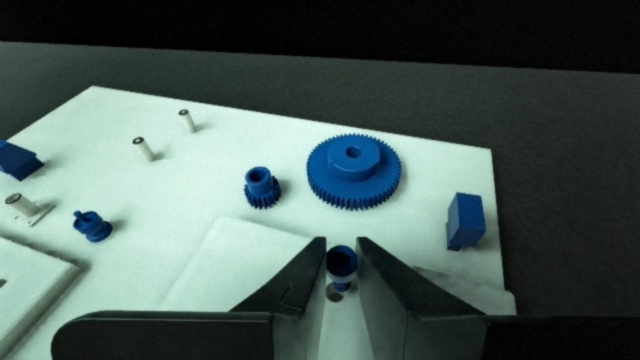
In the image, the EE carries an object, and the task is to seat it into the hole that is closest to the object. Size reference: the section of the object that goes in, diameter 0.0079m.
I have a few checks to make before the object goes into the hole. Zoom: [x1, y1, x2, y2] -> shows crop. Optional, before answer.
[290, 230, 390, 330]
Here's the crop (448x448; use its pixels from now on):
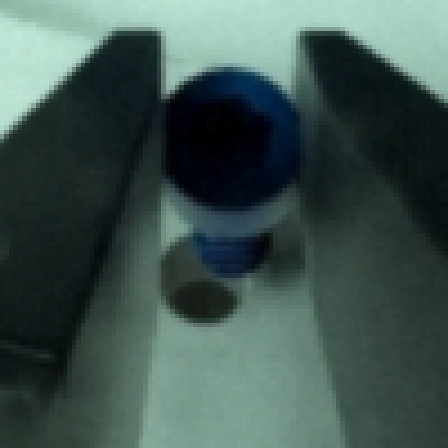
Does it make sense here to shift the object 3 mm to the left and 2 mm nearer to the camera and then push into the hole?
No. Tilt the object's back end 4° further from the camera, pivoting on its bottom. Then make that move, and push it straight in.
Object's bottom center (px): (231, 237)
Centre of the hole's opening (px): (203, 276)
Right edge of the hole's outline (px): (248, 277)
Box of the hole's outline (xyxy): [159, 232, 247, 322]
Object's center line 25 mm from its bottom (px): (229, 147)
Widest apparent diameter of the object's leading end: 82 px
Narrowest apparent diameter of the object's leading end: 78 px
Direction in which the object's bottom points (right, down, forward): [0.07, 0.60, 0.80]
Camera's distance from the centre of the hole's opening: 13.7 cm
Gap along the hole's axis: 4 mm
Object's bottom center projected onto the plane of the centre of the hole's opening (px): (231, 252)
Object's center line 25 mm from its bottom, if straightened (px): (233, 126)
